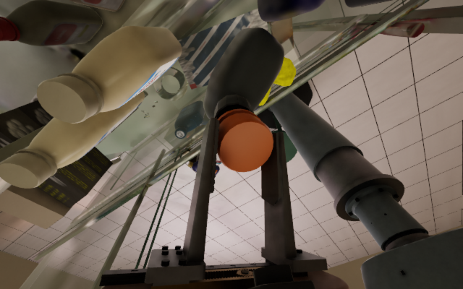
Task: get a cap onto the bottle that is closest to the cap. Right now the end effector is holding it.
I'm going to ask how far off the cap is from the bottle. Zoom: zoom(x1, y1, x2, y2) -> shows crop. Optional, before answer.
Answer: zoom(180, 70, 280, 170)
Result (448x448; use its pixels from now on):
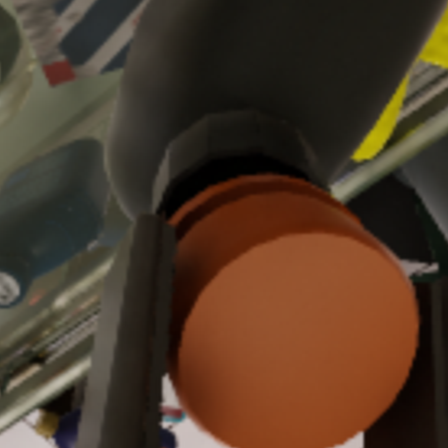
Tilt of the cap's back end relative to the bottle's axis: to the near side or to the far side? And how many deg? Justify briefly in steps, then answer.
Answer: Leading end at (258, 291)
20 mm back along its center line: (287, 332)
If it were straight, that would be at (267, 348)
The difference has a component of 11.3 px to the near side
At about 4.87 px/mm, that's 11.3 / 4.87 = 2.3 mm
Its back end leans asin(2.3 / 20) = 7° that way, so its leading end points to the far side
Final answer: Near side, 7 degrees
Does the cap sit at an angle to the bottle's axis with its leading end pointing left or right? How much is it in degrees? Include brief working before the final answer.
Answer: Leading end at (258, 291)
20 mm back along its center line: (287, 332)
If it were straight, that would be at (267, 348)
The difference has a component of 22.1 px right
At about 5.85 px/mm, that's 22.1 / 5.85 = 3.8 mm
Its back end leans asin(3.8 / 20) = 11° that way, so its leading end points left
Final answer: Left, 11 degrees
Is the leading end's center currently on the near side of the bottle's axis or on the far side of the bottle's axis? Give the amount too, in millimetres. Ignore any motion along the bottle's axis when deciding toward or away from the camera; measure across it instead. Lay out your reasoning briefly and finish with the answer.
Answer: Leading end at (258, 291), bottle at (245, 238)
Gap along the axis ≈ 17.3 mm
Pushed straight on, it lands at (252, 251)
Its miss has a component of 14.4 px to the far side
Scale that way ≈ 4.28 px/mm
Offset = 14.4 / 4.28 = 3.4 mm
Final answer: Far side, 3.4 mm
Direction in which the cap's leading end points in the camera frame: [-0.22, -0.40, 0.89]
